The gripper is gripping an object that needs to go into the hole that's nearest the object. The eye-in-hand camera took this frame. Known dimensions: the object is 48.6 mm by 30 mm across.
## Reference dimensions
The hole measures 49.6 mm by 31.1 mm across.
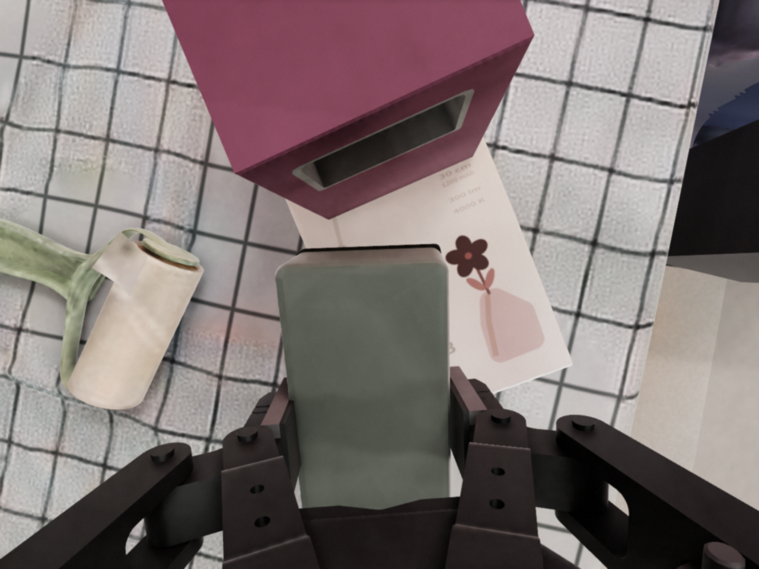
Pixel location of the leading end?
(364, 252)
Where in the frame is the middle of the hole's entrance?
(385, 147)
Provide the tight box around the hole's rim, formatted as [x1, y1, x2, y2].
[298, 92, 466, 188]
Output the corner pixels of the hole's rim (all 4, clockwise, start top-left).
(298, 168), (466, 92), (456, 129), (323, 188)
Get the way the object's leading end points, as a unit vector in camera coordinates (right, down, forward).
[-0.05, -0.97, -0.26]
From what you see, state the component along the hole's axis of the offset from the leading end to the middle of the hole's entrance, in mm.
27.4 mm
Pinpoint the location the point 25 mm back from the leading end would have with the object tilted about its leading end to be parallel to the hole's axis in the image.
(396, 328)
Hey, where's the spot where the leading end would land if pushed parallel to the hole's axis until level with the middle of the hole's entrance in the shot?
(329, 168)
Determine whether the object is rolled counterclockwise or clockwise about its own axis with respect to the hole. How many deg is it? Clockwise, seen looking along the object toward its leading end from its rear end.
Counterclockwise, 2°
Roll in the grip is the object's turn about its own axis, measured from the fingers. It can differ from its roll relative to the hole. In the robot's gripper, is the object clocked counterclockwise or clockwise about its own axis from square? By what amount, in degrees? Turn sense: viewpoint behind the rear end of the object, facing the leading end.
Counterclockwise, 7°
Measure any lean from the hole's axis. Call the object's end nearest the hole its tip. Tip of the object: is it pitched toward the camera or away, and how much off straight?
Toward, 14°
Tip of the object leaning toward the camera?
Yes
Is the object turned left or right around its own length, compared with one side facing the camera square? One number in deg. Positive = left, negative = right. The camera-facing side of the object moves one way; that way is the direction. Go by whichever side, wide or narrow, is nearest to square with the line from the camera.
7
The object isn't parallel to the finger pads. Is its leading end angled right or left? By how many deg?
0°
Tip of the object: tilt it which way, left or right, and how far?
20° to the left
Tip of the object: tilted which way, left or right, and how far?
20° to the right
